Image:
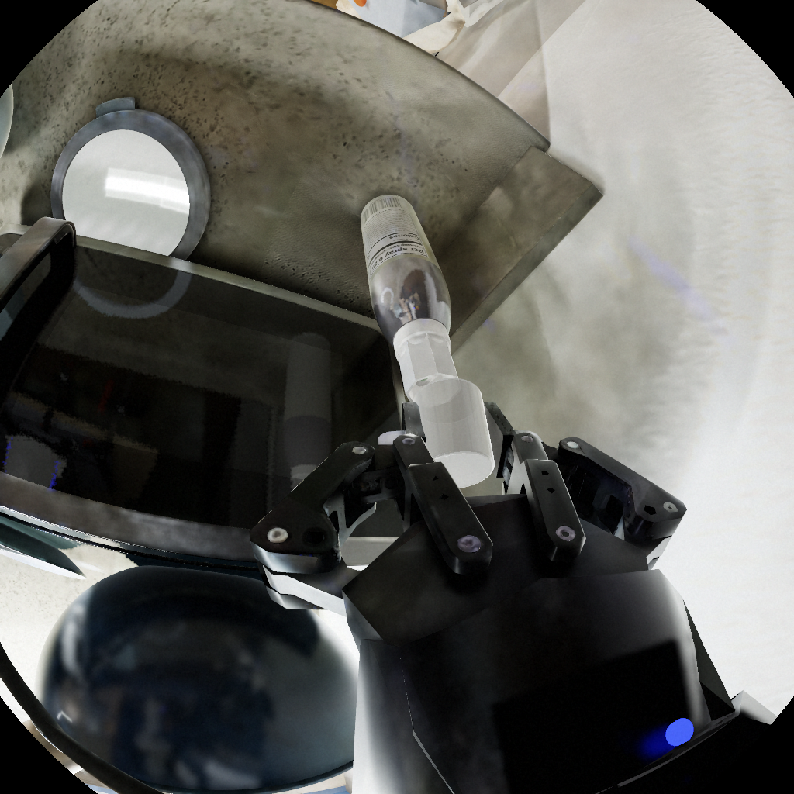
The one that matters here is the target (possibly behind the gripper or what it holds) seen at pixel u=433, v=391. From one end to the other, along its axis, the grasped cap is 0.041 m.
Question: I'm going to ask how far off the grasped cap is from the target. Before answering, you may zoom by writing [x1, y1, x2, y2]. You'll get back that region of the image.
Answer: [340, 300, 530, 490]
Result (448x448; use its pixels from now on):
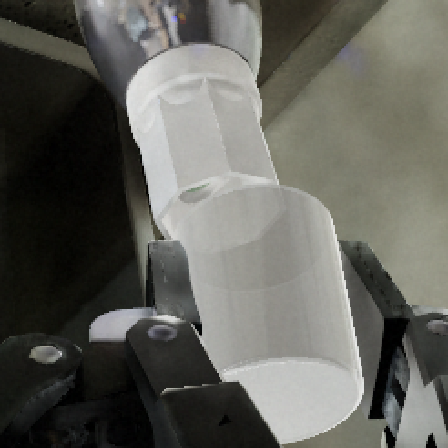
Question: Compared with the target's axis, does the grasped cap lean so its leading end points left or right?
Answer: Right
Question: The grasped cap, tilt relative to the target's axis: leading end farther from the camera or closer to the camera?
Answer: Farther
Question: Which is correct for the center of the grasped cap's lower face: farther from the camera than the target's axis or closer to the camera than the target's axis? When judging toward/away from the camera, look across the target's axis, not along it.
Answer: Farther
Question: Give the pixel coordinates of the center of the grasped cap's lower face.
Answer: [253, 242]
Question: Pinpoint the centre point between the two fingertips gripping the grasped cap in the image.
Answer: [253, 283]
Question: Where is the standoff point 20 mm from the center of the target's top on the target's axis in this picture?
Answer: [240, 292]
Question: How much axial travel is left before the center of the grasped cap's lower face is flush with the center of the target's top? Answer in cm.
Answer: 0.78 cm
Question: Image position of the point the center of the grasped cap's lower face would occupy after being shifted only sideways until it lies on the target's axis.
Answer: [228, 243]
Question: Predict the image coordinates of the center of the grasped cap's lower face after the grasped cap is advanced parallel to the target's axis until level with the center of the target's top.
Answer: [245, 213]
